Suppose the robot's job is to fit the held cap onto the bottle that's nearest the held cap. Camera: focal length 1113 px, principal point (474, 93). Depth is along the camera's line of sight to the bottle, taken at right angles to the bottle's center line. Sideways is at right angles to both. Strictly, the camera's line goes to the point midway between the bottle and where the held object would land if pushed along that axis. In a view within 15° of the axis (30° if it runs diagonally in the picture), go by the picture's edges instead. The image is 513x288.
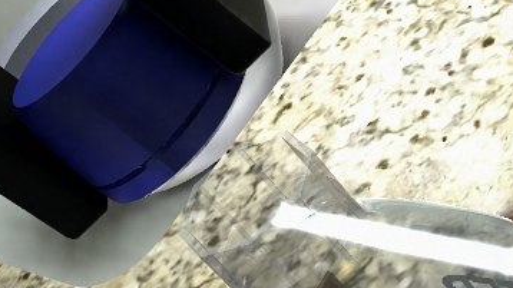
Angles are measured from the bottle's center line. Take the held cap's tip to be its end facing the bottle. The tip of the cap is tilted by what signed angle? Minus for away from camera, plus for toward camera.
+7.5°

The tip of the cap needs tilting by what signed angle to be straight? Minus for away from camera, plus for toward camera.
-7.5°

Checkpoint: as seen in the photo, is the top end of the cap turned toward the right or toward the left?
left

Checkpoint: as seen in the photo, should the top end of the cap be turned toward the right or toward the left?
right

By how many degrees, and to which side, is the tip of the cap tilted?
9.1° to the right

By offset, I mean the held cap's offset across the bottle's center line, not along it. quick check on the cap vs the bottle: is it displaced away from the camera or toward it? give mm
away from the camera, 5.1 mm

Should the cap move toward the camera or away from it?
toward
